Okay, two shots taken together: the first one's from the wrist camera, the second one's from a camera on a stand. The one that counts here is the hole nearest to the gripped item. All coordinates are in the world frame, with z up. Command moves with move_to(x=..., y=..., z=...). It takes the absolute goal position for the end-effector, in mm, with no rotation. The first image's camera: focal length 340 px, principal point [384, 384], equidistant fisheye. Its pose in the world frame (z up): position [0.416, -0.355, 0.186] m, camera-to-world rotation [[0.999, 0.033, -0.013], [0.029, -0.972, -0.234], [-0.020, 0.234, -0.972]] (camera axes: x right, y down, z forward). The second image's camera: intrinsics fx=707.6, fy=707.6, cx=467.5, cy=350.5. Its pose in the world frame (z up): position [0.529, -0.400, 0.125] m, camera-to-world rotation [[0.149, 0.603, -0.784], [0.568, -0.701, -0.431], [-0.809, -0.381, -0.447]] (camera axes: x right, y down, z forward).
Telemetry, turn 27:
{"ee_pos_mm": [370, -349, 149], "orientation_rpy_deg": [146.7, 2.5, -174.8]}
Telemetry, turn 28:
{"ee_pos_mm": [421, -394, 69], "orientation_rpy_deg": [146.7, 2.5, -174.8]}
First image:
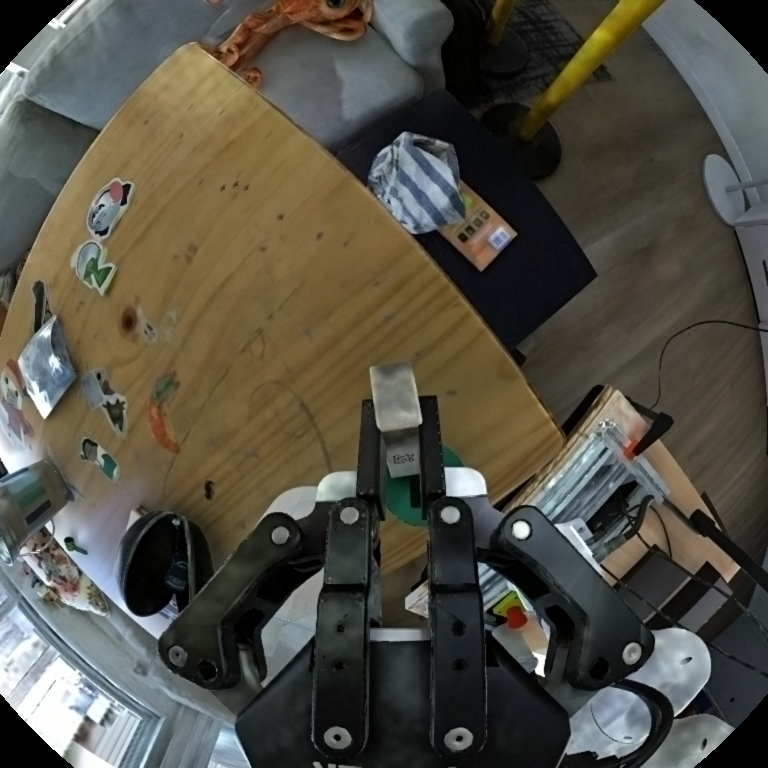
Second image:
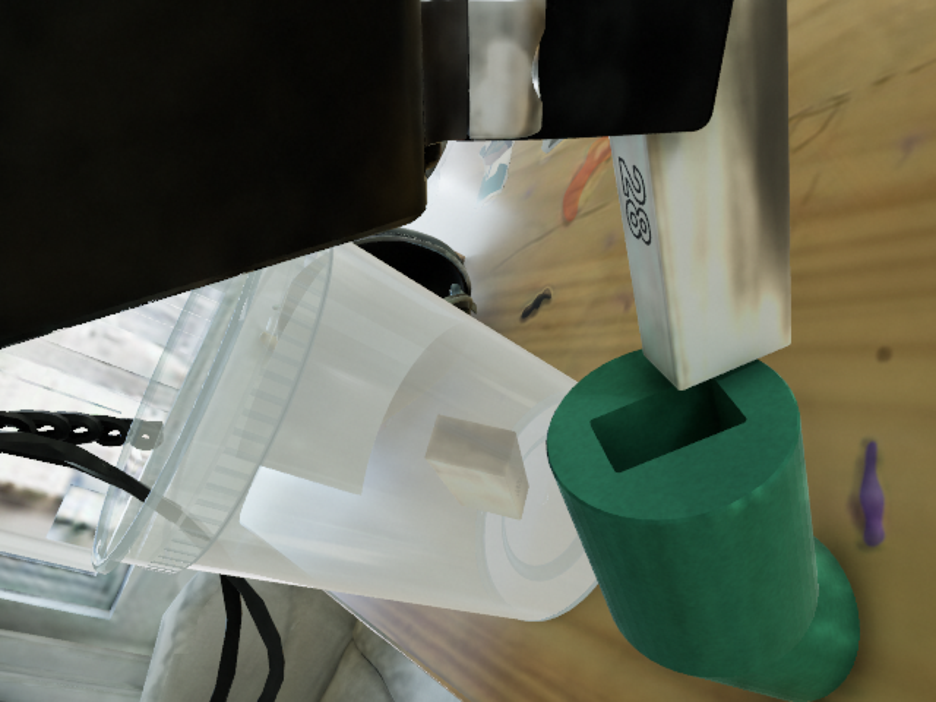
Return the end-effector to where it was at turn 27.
move_to(x=370, y=-349, z=149)
